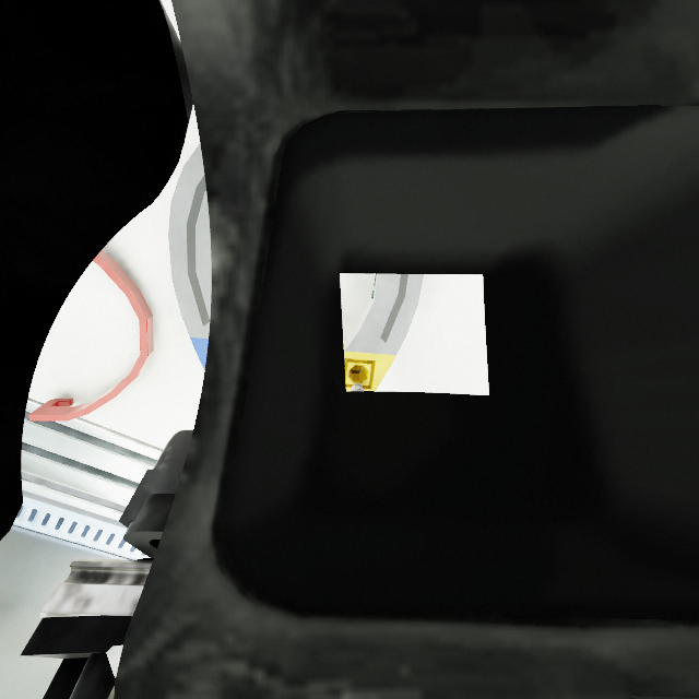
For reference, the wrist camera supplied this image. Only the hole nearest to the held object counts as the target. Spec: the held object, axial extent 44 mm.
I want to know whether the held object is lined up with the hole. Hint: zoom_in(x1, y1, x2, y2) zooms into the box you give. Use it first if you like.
zoom_in(280, 330, 390, 440)
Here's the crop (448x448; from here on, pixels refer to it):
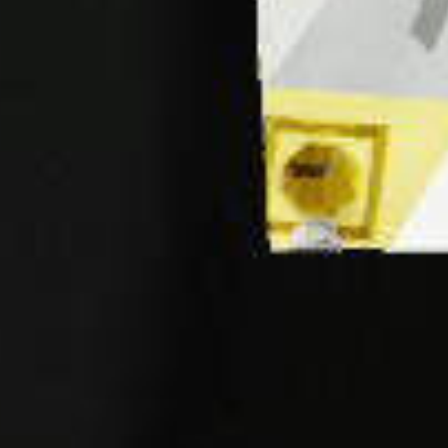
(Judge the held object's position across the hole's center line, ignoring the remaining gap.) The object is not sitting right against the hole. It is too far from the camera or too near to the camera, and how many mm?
Too far from the camera, by 4.5 mm.
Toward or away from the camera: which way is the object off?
Away from the camera
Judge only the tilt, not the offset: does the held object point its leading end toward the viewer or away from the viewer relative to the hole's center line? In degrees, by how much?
Unclear from this view: probably between 36 degrees toward and 2 degrees toward. I'd look again from closer, or from another side.
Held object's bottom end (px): (313, 228)
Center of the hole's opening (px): (319, 180)
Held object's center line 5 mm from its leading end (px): (314, 246)
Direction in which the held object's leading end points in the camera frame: [-0.02, -0.45, 0.89]
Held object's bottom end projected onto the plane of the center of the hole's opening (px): (309, 208)
